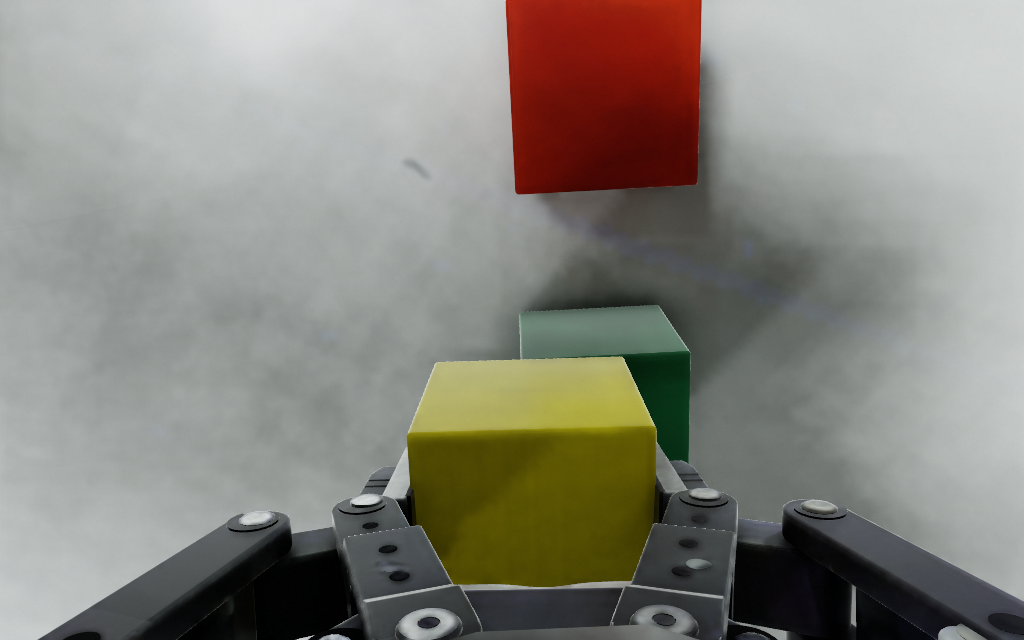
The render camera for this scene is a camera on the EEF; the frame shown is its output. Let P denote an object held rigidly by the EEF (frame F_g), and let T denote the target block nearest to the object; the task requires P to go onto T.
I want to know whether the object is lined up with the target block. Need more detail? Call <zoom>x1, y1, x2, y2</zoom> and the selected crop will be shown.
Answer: <zoom>250, 80, 810, 640</zoom>
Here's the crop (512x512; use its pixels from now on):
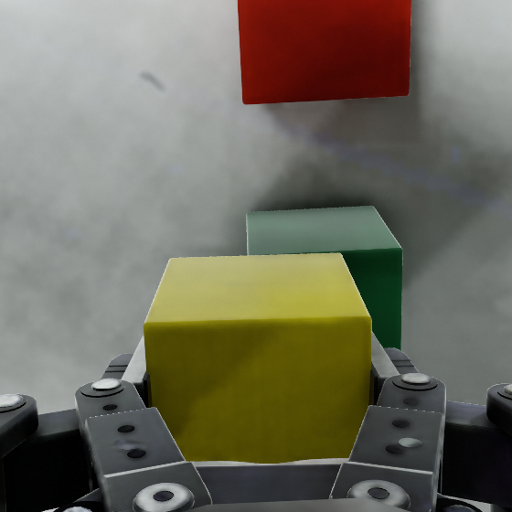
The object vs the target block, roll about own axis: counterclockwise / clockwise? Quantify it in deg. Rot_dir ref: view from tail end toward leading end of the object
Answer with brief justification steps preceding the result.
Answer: Across its leading end, its midline runs from (173, 337) to (341, 332)
Matched to the target block, that would run from (173, 338) to (341, 331)
So it's rolled about 1° clockwise
So: 1° clockwise
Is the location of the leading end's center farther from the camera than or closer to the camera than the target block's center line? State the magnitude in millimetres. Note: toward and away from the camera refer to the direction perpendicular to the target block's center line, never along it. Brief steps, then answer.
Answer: Leading end at (257, 334), target block at (326, 323)
Gap along the axis ≈ 21.1 mm
Pushed straight on, it lands at (255, 304)
Its miss has a component of 29.9 px closer to the camera
Scale that way ≈ 2.8 px/mm
Offset = 29.9 / 2.8 = 10.7 mm
So: 10.7 mm closer
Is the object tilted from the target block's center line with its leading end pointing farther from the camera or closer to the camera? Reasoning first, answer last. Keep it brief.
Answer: If it were straight, the object would be seen about 27° from end-on
It's seen about 23° from end-on
Its tail end leans 27 - 23 = 4° closer to the camera, so its leading end points farther from the camera
So: Farther
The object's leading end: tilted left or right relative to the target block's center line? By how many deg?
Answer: 0°
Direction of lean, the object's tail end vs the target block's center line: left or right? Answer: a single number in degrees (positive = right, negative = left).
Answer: 0
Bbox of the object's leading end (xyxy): [168, 251, 341, 412]
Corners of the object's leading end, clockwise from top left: (168, 257), (341, 251), (341, 408), (178, 412)
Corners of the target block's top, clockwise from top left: (246, 256), (404, 247), (401, 386), (254, 393)
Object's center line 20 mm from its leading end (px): (258, 365)
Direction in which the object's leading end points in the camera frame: [0.01, -0.24, 0.97]
